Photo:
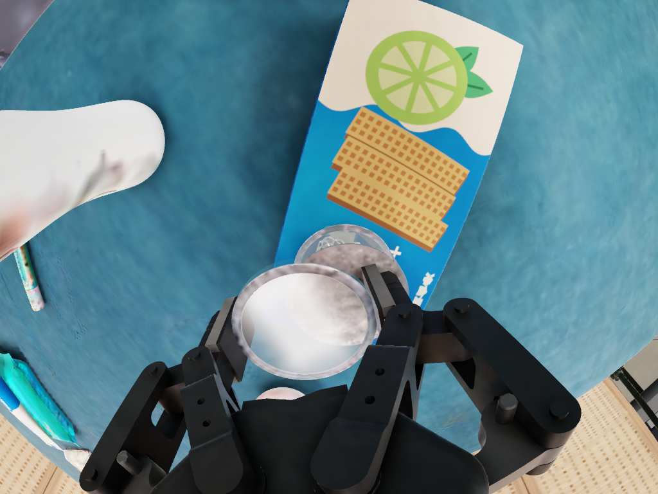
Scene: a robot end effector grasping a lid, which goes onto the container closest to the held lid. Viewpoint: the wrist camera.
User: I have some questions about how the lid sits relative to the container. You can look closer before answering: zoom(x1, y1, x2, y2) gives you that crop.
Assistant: zoom(70, 100, 440, 470)
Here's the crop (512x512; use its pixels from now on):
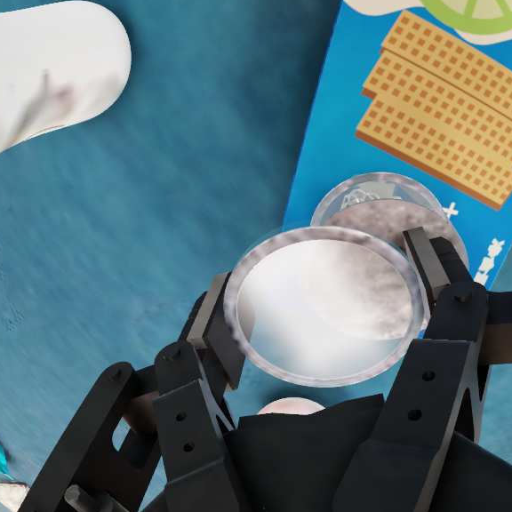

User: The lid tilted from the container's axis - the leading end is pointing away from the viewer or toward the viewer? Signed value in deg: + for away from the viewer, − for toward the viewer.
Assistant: 0.5

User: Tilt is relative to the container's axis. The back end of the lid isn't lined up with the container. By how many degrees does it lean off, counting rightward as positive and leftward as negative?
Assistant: +3.0°

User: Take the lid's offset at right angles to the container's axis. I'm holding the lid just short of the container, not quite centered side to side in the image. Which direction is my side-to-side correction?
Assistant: Rightward.

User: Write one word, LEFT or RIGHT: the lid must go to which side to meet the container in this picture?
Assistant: RIGHT
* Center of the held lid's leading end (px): (324, 306)
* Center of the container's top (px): (384, 277)
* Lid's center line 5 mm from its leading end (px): (324, 316)
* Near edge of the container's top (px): (385, 196)
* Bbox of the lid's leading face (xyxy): [227, 218, 420, 374]
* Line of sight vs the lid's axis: 36.0°
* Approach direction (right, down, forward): [-0.02, -0.39, 0.92]
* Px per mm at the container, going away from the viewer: 2.5
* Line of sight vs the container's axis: 33.1°
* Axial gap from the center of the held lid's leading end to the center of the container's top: 15.4 mm
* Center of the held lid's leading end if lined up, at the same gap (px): (387, 303)
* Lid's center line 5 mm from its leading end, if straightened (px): (323, 316)
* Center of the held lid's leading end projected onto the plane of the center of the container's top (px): (326, 279)
